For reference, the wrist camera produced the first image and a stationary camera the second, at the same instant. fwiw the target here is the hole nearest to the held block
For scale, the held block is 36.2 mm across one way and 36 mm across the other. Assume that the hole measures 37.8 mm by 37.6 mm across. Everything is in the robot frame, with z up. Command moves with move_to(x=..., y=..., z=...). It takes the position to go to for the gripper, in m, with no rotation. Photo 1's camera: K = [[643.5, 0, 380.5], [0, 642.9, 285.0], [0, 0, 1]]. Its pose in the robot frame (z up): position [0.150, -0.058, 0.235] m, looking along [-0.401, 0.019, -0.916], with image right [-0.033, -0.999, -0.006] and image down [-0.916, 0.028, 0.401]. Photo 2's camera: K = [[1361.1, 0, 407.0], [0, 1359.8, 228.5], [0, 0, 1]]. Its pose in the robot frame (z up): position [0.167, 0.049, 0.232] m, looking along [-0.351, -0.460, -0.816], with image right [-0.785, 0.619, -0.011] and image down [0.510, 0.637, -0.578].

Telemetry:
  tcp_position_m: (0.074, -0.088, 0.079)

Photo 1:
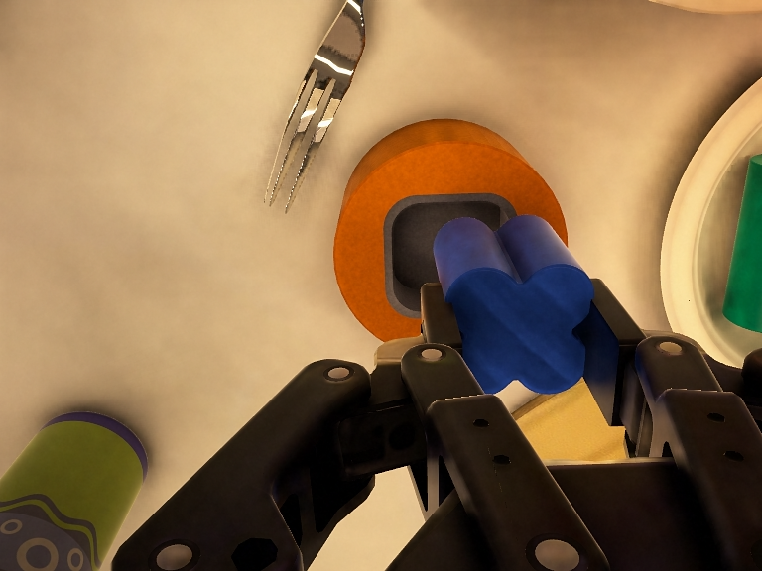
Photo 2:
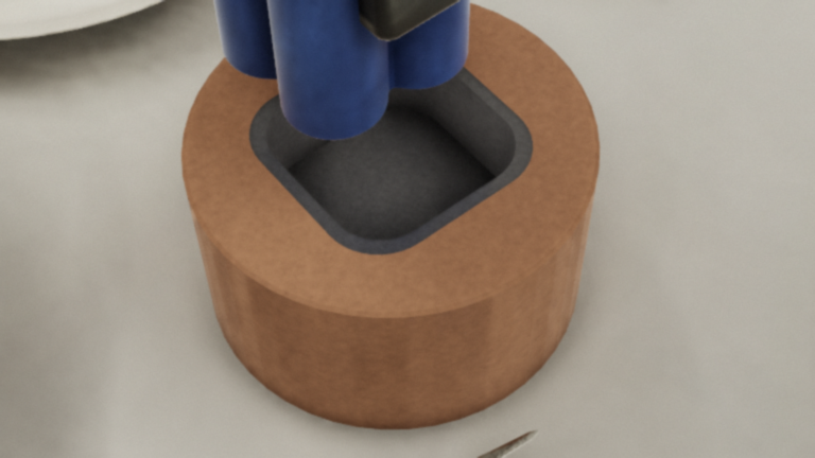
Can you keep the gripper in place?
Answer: move_to(x=0.074, y=-0.088, z=0.079)
